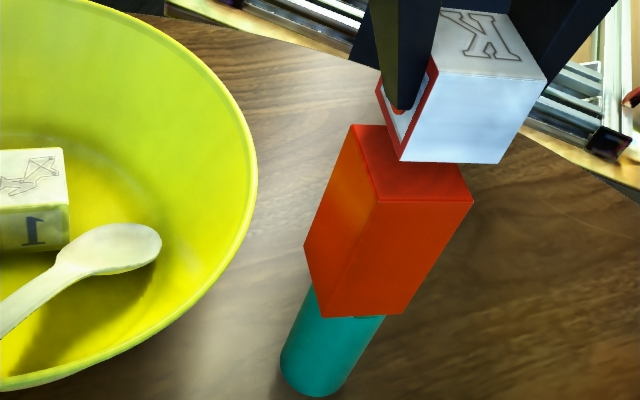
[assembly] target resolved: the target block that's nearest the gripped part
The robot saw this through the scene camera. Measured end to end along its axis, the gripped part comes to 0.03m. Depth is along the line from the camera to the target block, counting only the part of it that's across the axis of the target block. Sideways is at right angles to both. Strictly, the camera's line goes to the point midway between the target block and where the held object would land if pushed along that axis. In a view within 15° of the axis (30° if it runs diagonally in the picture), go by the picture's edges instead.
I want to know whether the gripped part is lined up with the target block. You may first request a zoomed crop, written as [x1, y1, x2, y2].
[290, 20, 560, 290]
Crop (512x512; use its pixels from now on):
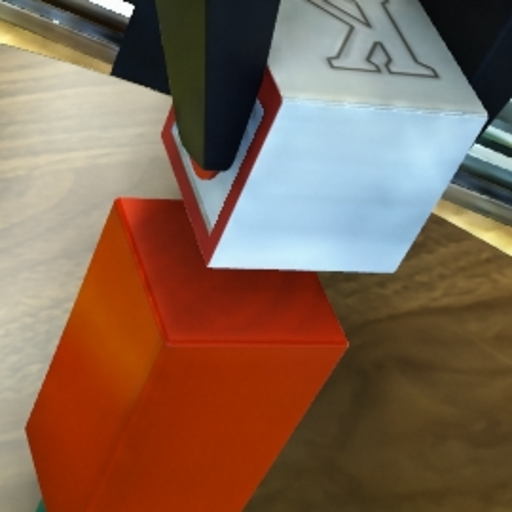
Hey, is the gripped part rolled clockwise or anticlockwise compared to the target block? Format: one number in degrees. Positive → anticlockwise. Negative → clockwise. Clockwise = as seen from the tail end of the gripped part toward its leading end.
-1
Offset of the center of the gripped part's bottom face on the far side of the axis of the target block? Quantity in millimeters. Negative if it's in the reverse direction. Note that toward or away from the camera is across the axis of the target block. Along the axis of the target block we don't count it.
11.1
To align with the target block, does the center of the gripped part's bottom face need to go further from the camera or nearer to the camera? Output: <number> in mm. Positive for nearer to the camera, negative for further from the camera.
11.1
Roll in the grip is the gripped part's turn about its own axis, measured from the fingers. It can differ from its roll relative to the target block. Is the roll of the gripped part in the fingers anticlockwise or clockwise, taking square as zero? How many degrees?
Clockwise, 1°
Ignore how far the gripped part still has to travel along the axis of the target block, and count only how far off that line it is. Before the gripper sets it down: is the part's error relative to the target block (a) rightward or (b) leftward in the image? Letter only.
a
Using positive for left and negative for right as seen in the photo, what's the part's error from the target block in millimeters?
-1.1 mm
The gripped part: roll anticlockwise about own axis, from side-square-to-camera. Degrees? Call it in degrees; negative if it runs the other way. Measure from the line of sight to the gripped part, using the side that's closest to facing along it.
34
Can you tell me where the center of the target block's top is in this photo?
(231, 267)
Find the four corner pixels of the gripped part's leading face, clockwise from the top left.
(158, 134), (332, 145), (394, 275), (206, 270)
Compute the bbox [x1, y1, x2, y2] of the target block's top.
[115, 192, 353, 346]
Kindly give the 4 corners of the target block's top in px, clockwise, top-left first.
(115, 192), (289, 199), (353, 345), (165, 346)
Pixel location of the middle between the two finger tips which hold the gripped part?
(315, 160)
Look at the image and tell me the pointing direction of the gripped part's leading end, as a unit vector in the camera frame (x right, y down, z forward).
[-0.23, 0.65, 0.73]
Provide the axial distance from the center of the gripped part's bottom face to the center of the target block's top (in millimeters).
5.3 mm
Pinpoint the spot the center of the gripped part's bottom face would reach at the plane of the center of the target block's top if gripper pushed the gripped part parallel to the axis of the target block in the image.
(260, 228)
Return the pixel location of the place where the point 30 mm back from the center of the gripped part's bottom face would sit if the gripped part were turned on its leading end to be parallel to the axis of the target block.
(358, 43)
